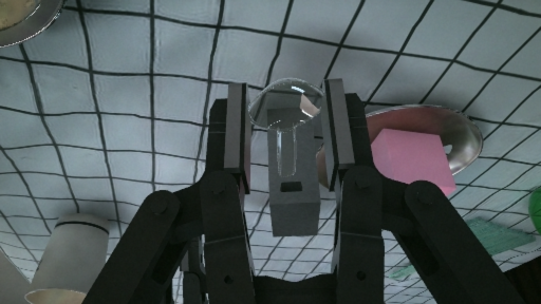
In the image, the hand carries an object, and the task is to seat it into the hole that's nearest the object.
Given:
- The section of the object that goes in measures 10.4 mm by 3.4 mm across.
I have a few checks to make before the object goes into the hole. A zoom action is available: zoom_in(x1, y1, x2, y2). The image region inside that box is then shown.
zoom_in(240, 110, 350, 220)
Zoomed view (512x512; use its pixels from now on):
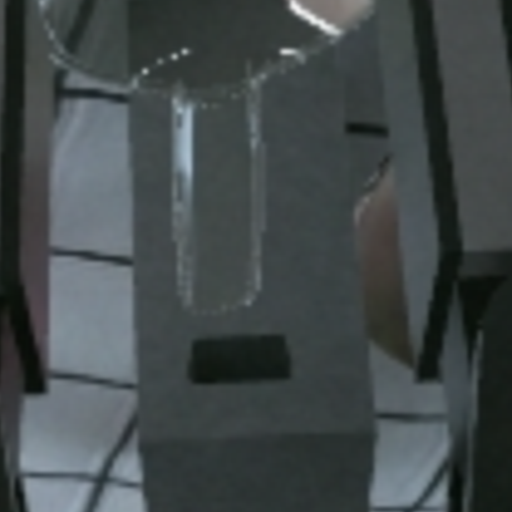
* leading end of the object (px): (219, 303)
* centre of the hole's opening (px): (239, 359)
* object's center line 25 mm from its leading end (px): (218, 249)
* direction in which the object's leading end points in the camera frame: [0.04, 0.32, 0.95]
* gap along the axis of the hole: 5.5 mm
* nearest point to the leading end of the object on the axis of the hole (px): (239, 339)
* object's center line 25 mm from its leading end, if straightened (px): (216, 201)
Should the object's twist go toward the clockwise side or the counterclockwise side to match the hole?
clockwise
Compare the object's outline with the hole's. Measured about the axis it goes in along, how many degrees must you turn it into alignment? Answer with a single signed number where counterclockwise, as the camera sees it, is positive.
-8 degrees
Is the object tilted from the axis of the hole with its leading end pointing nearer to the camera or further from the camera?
further
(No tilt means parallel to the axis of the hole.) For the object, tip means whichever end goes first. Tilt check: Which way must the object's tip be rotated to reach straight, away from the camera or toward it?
The tip must be rotated 15° toward the camera.
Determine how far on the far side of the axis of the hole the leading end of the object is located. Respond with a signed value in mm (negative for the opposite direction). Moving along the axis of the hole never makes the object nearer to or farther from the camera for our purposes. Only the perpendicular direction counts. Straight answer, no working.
5.8
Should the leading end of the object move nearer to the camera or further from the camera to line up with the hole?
nearer
